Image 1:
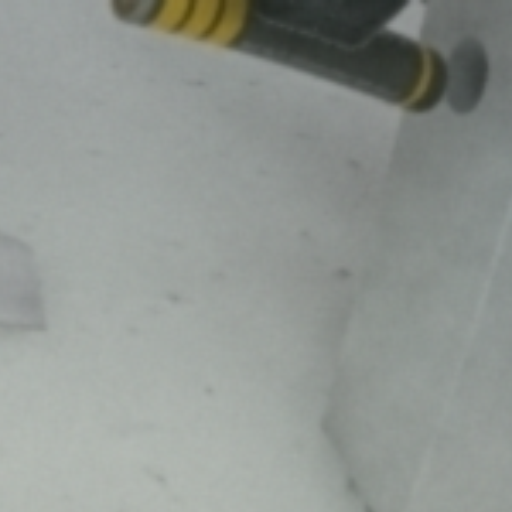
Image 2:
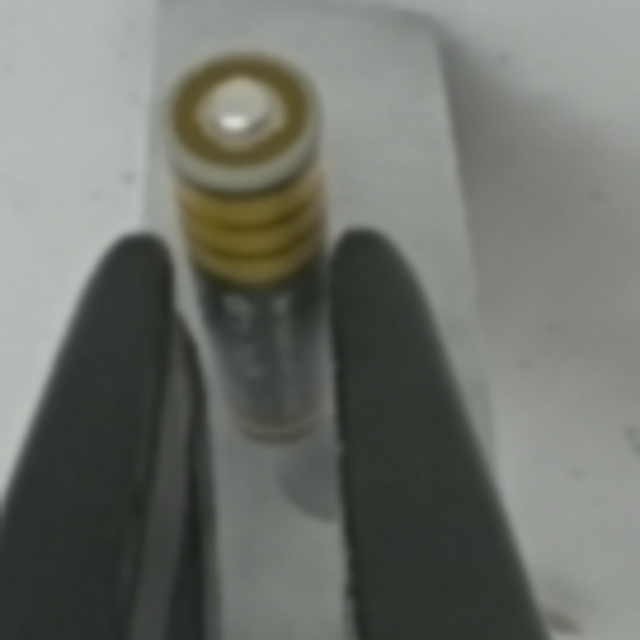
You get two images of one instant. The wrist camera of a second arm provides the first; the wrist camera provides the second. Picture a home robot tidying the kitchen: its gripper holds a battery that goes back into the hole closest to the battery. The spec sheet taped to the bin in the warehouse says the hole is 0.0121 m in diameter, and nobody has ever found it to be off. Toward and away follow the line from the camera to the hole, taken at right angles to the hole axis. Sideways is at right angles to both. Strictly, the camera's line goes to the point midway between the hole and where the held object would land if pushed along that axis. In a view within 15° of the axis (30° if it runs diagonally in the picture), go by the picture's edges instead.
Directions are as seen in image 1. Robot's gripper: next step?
Tilt the battery's tail end 6° toward the bottom of the picture and 14° to the far side, pivoting on its leading end. Move the battery 3 mm toward the top of the picture and 7 mm to the far side. Then guide it straight in.
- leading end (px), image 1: (427, 82)
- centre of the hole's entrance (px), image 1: (465, 75)
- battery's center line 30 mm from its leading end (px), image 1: (228, 11)
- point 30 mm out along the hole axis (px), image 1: (253, 22)
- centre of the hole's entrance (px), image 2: (335, 467)
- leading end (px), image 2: (277, 399)
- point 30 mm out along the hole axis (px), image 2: (417, 282)
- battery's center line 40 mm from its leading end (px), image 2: (243, 136)
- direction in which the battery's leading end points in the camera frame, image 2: [0.09, 0.53, 0.84]
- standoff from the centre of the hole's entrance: 9 mm
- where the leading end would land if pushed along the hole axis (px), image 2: (262, 444)
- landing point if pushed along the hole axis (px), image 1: (486, 100)
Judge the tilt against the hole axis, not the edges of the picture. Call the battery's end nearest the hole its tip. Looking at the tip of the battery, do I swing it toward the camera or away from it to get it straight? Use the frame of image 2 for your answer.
Toward
